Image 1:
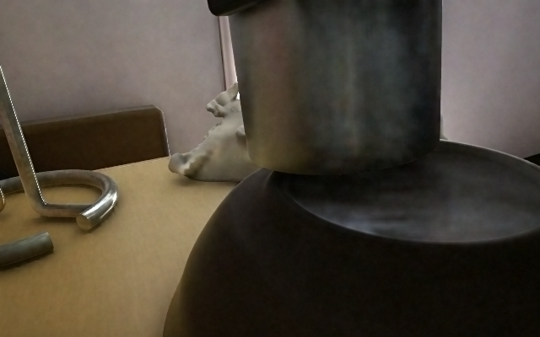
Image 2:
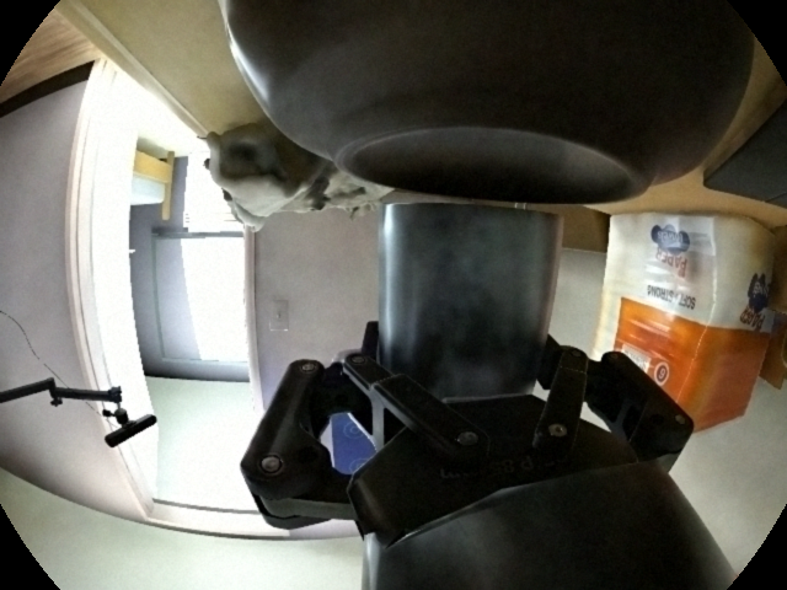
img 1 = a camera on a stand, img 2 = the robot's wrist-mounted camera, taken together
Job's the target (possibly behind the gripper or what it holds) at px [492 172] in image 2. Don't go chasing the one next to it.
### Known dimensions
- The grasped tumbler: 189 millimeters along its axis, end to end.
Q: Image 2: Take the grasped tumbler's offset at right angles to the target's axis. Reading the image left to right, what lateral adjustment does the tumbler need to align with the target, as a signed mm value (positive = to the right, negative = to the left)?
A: +7.2 mm

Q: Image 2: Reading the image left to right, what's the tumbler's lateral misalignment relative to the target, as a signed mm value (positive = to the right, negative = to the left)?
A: -7.2 mm

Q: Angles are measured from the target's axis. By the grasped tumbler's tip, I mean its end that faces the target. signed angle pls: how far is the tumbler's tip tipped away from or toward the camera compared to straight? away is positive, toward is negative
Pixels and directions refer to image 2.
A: -5°

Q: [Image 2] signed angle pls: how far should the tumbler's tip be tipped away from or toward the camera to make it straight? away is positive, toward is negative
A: +5°

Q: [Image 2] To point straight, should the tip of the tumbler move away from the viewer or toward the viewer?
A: away

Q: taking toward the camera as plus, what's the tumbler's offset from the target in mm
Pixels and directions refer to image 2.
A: -30.9 mm
